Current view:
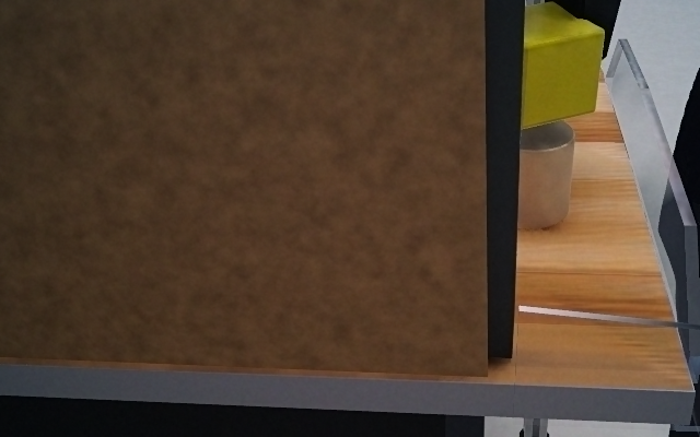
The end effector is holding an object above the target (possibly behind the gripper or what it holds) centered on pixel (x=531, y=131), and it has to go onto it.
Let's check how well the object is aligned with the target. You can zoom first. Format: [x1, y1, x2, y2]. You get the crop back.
[390, 0, 630, 240]
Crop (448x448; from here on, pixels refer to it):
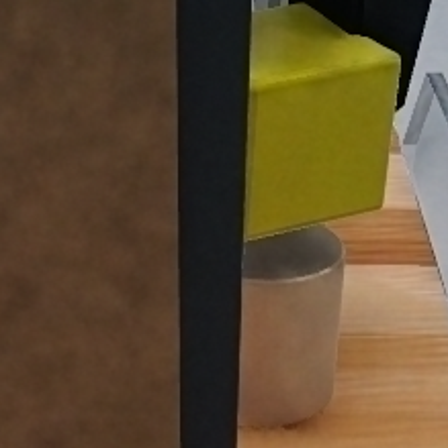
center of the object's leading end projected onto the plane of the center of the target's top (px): (263, 244)

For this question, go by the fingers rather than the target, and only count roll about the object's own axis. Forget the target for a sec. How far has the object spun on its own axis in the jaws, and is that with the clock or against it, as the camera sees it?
8.0 degrees against the clock
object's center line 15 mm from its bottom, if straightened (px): (271, 115)
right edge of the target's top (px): (346, 248)
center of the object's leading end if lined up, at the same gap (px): (266, 195)
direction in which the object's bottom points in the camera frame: [0.03, 0.85, 0.53]
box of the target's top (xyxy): [182, 210, 345, 281]

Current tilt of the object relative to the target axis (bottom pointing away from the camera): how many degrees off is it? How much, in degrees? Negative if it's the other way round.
1.0
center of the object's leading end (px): (266, 195)
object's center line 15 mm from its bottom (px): (272, 115)
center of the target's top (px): (263, 244)
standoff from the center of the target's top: 10 mm
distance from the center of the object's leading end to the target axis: 0 mm
